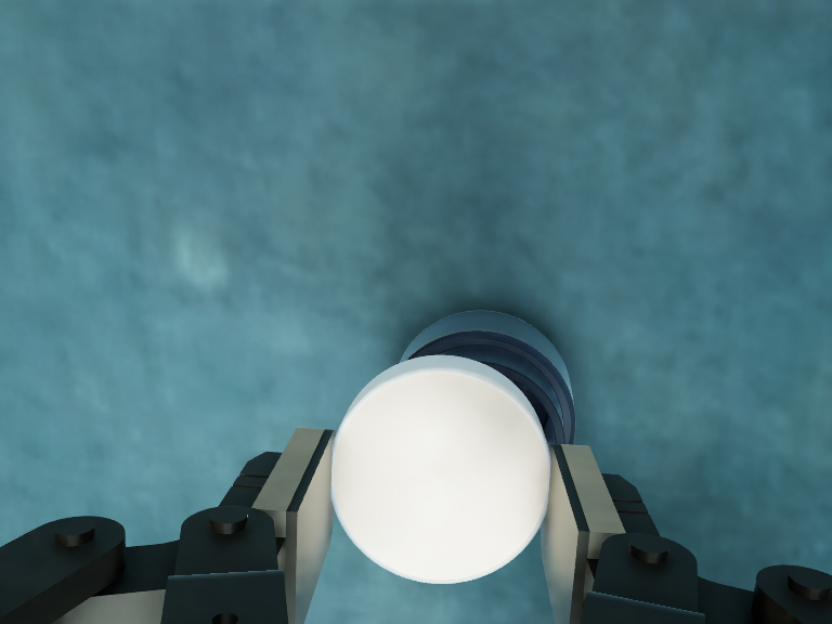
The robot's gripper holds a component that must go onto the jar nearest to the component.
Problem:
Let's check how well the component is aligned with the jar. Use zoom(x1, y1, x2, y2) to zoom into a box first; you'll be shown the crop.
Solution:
zoom(200, 200, 620, 620)
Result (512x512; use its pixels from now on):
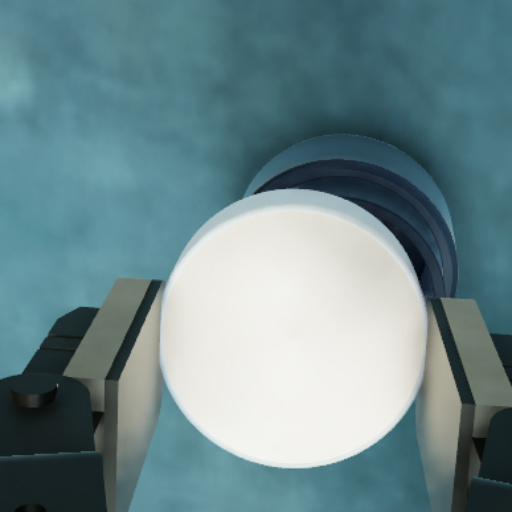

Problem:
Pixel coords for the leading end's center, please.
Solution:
x=294, y=314

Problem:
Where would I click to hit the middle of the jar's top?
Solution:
x=336, y=299

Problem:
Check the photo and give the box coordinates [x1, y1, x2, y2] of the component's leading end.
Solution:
[167, 188, 422, 435]

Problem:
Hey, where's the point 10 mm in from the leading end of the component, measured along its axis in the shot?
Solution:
x=292, y=334

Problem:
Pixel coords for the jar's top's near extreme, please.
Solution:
x=353, y=196

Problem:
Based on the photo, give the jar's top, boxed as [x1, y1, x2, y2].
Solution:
[229, 196, 445, 397]

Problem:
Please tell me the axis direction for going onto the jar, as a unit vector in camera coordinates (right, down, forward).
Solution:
[0.11, -0.26, 0.96]

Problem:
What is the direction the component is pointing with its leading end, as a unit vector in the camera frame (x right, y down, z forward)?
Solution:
[0.05, -0.14, 0.99]

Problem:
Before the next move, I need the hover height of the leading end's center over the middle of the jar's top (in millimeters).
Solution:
10.6

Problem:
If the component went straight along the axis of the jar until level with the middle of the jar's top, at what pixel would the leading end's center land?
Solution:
x=299, y=287

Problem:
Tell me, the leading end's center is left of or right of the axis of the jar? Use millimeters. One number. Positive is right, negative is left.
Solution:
-6.3

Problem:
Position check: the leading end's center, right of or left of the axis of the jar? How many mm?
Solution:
6.3 mm left

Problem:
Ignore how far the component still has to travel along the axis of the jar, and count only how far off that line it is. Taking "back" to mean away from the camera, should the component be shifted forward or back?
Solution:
back

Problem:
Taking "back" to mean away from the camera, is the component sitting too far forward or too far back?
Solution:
too far forward

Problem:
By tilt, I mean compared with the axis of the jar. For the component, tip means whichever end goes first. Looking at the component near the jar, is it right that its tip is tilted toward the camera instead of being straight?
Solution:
No
